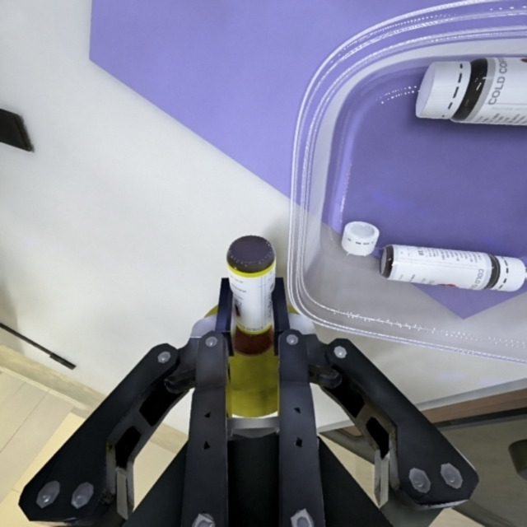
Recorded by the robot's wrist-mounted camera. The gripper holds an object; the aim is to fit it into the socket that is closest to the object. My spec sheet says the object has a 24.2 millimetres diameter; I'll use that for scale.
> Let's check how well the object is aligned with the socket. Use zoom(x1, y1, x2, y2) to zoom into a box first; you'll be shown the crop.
zoom(160, 220, 380, 440)
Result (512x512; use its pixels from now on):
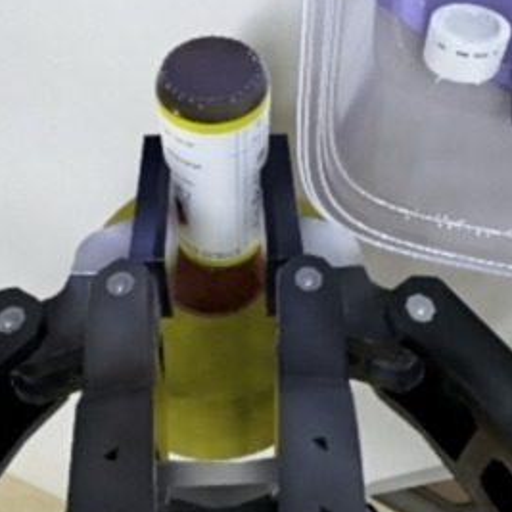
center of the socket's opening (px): (213, 266)
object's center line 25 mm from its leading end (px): (218, 196)
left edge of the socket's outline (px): (162, 270)
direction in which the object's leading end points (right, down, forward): [0.00, 0.69, 0.72]
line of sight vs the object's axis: 31°
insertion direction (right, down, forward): [0.01, 0.77, 0.64]
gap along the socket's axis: 0.58 cm
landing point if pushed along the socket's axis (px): (221, 259)
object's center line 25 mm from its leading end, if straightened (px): (218, 188)
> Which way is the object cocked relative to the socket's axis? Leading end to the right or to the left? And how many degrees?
0°
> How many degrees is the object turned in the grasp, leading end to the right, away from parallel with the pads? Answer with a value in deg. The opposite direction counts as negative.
0
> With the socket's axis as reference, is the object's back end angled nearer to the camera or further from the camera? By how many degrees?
6° nearer
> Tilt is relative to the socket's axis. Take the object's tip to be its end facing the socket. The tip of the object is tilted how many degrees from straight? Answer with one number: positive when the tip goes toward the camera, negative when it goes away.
-6°
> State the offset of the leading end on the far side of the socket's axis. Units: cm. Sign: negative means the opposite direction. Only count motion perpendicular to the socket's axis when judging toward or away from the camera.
0.22
